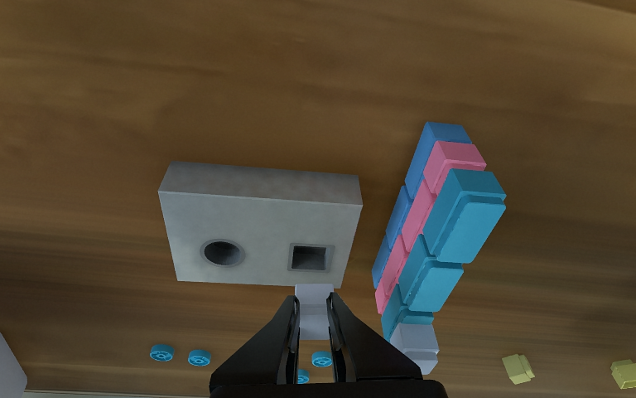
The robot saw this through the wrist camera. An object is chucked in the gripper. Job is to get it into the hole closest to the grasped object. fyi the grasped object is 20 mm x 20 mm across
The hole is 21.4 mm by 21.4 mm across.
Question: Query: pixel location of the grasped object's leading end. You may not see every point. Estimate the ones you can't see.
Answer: [314, 298]

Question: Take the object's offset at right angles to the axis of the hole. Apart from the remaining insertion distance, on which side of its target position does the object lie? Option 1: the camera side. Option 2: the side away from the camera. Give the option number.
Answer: 1

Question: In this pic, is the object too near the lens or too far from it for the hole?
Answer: Too near

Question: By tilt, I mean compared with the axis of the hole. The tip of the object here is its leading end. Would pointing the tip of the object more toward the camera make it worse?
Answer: No

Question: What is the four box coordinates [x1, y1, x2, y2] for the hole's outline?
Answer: [291, 245, 330, 270]

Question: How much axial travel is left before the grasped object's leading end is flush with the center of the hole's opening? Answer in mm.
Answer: 28.4 mm

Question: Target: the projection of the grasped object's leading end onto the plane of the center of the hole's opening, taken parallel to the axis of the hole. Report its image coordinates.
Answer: [313, 256]

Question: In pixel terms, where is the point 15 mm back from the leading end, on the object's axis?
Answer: [314, 318]

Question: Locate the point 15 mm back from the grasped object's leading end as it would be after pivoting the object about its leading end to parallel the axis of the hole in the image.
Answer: [314, 323]

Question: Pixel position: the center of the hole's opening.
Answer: [310, 258]
